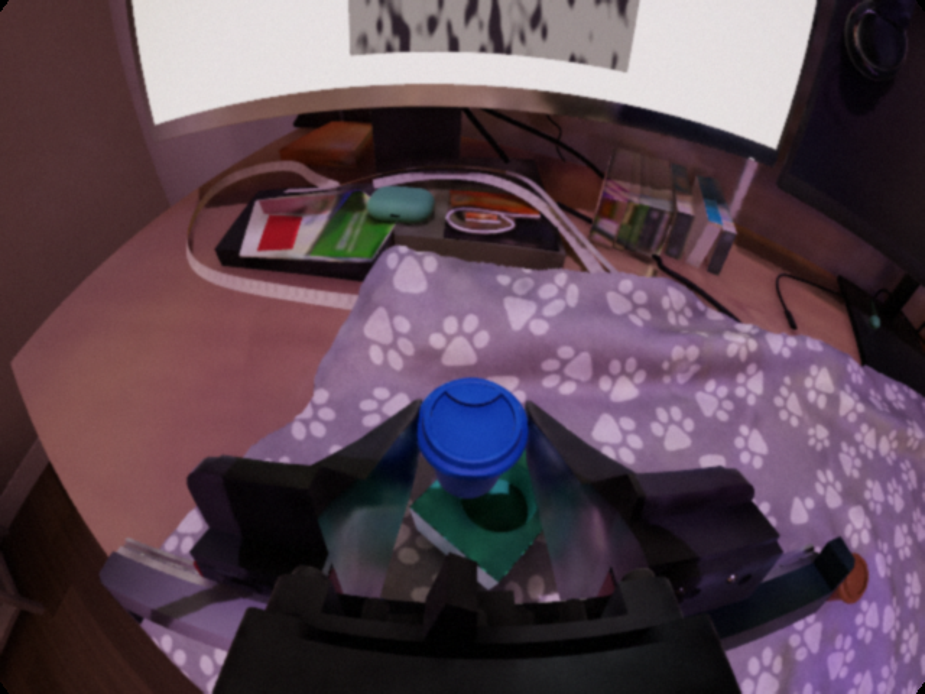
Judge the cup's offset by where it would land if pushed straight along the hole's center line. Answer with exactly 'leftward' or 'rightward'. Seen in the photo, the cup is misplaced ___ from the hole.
leftward
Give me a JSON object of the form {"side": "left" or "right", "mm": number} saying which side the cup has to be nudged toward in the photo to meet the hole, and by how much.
{"side": "right", "mm": 15.9}
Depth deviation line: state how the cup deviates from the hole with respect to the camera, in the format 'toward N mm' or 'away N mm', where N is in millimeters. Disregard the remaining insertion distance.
away 5.0 mm
